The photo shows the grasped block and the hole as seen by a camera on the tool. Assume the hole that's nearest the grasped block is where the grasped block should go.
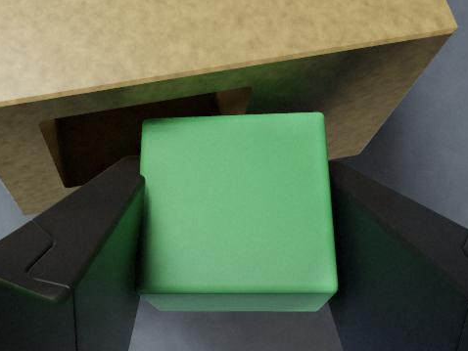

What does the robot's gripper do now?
Tilt the grasped block's rear end 13° right, pivoting on its leading end. Turn it 8° clockwise, as seen from its rear end. Move the grasped block 15.3 mm left. Then guide it straight in.
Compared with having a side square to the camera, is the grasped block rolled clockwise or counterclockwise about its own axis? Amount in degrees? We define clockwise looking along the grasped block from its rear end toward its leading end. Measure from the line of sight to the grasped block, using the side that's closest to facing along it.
Counterclockwise, 1°
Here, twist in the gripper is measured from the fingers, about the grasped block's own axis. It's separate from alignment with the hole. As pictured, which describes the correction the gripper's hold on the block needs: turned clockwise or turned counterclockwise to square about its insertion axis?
It needs to be turned clockwise.
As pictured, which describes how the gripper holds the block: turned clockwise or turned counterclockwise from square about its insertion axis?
It's held turned counterclockwise from square.
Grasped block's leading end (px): (234, 136)
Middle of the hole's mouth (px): (148, 142)
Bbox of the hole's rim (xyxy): [37, 85, 253, 188]
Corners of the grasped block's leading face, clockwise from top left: (144, 109), (323, 104), (309, 158), (164, 161)
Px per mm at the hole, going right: 5.6
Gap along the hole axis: 2.4 mm
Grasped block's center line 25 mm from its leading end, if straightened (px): (270, 272)
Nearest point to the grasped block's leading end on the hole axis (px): (151, 154)
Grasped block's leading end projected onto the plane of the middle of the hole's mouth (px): (231, 124)
